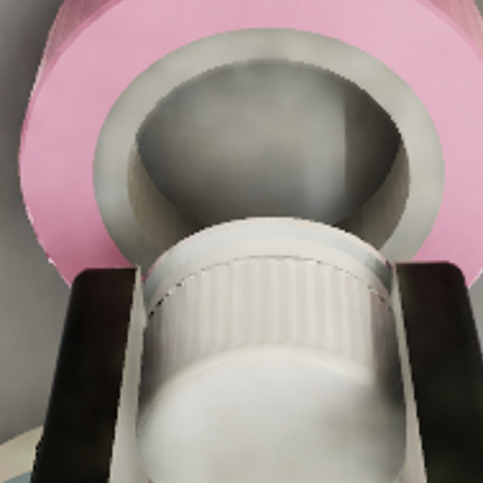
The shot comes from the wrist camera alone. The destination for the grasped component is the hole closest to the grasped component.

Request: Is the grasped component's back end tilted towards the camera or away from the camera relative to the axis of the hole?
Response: Away
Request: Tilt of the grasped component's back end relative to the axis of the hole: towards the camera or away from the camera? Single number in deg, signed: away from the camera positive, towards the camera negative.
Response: +7.6
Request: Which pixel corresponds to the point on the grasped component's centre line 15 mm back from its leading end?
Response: (274, 438)
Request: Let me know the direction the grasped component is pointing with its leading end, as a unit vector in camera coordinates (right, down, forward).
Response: [0.02, -0.57, 0.82]
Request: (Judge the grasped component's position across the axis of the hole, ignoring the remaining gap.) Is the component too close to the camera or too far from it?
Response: Too far
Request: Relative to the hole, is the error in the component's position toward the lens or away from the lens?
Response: Away from the lens
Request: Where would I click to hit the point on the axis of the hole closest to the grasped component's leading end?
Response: (268, 239)
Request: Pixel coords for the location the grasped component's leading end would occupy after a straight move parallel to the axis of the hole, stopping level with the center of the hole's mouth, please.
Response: (270, 253)
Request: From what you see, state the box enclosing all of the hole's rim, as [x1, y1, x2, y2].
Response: [126, 58, 410, 294]
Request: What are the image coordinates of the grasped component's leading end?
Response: (270, 313)
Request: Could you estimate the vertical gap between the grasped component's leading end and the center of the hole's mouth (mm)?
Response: 10 mm
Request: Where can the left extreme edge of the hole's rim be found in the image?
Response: (126, 182)
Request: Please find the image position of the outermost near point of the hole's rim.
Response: (266, 58)
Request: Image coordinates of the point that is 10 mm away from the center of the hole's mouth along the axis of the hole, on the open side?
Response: (268, 241)
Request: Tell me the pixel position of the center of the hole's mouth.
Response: (267, 182)
